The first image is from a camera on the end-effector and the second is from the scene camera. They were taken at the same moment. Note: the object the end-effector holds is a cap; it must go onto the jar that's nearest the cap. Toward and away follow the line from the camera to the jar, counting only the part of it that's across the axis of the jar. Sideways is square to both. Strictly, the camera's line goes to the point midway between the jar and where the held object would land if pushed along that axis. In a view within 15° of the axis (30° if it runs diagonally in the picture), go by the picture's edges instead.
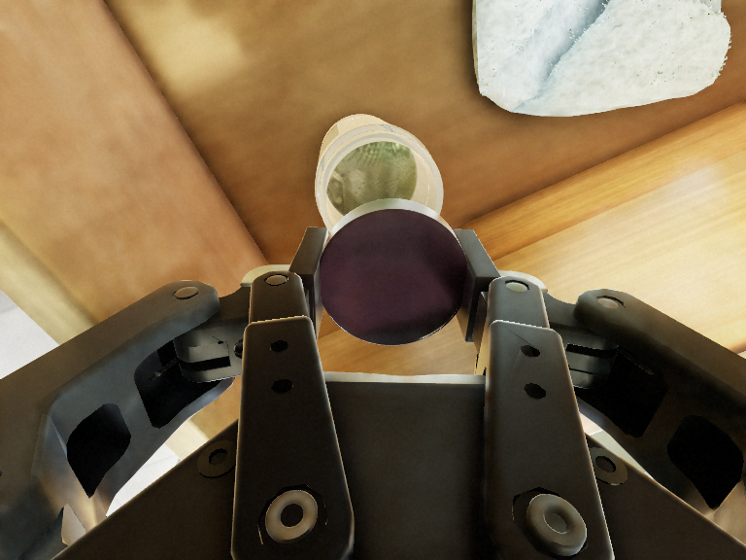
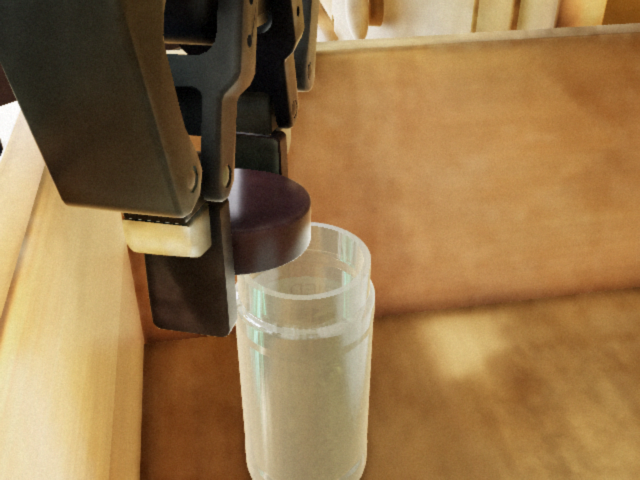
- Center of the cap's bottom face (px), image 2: [232, 236]
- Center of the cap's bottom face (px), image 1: [391, 267]
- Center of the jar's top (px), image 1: [382, 200]
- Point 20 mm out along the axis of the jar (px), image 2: [302, 197]
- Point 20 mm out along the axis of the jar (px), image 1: [392, 220]

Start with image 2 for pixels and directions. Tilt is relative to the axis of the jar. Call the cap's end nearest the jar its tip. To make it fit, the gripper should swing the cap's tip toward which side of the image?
Right
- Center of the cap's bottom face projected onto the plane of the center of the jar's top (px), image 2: [234, 253]
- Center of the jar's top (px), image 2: [303, 257]
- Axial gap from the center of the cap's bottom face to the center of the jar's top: 5.8 mm

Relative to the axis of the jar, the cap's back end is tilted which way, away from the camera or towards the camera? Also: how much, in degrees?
Away, 6 deg

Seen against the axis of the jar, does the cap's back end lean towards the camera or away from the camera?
Away

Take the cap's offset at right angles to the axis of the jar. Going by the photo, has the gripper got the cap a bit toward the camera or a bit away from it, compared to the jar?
A bit away from the camera, 4.1 mm.
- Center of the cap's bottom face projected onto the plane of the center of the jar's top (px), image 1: [388, 260]
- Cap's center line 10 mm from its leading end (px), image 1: [392, 281]
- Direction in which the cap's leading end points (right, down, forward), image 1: [0.01, -0.44, 0.90]

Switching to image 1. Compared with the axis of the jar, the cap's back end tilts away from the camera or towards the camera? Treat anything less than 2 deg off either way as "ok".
Towards
